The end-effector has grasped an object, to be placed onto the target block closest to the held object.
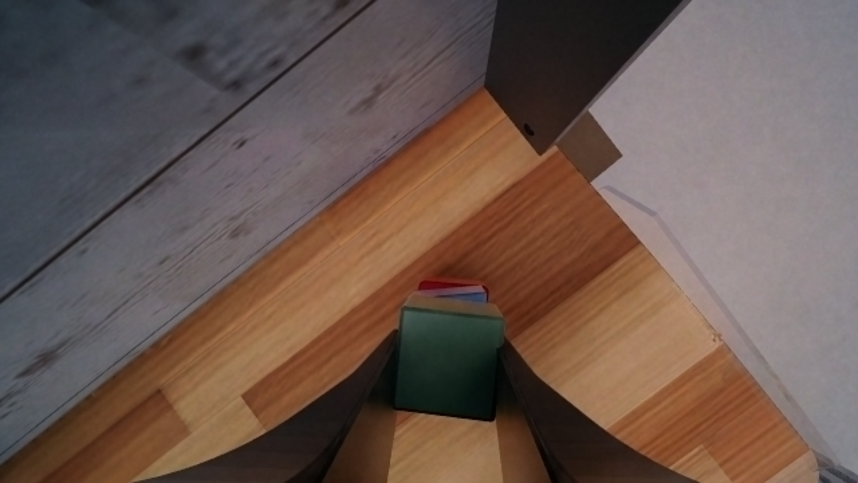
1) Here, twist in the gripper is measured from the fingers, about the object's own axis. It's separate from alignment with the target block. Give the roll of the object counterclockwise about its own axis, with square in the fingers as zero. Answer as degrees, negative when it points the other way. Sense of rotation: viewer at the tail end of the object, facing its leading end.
-5.9

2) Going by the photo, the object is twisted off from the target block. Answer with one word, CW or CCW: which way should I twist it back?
CCW

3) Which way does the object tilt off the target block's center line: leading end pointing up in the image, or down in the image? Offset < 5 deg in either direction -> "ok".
ok

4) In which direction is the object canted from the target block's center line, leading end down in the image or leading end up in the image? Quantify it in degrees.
Up, 0.8 deg

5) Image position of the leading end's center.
(448,341)

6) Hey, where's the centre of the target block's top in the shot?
(448,336)

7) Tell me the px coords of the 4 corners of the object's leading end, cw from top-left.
(410,293), (496,303), (487,389), (401,378)

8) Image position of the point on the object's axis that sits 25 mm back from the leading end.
(447,361)

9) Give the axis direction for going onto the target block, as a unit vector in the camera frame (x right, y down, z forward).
[0.06, 0.01, 1.00]

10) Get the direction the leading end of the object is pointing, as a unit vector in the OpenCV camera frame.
[0.05, 0.00, 1.00]

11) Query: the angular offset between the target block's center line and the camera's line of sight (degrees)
11.2 deg

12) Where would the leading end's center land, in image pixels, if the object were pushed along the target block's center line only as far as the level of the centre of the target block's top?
(449,336)
